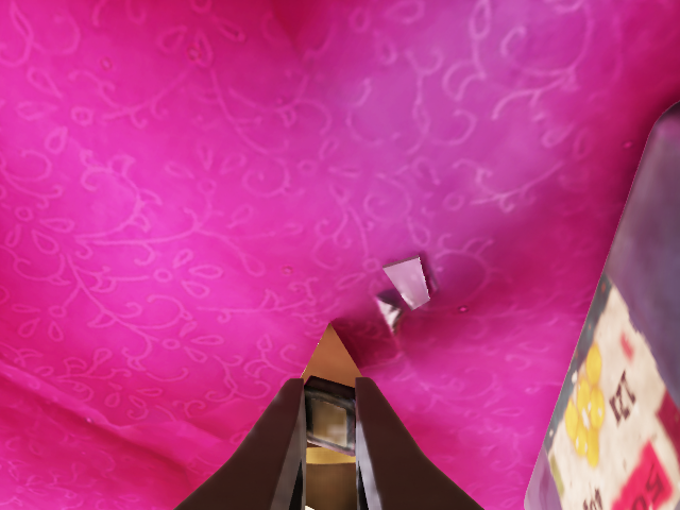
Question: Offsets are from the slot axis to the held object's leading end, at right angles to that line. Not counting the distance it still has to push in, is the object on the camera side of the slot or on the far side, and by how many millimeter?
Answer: On the far side, 0.7 mm.
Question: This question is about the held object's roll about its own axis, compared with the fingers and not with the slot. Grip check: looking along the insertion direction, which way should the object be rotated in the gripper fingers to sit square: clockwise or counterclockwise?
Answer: Counterclockwise
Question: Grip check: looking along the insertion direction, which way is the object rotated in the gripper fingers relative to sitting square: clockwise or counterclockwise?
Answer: Clockwise
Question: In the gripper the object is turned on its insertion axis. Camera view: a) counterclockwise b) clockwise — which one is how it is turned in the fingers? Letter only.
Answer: b
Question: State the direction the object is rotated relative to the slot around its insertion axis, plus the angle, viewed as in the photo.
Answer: clockwise, 25°
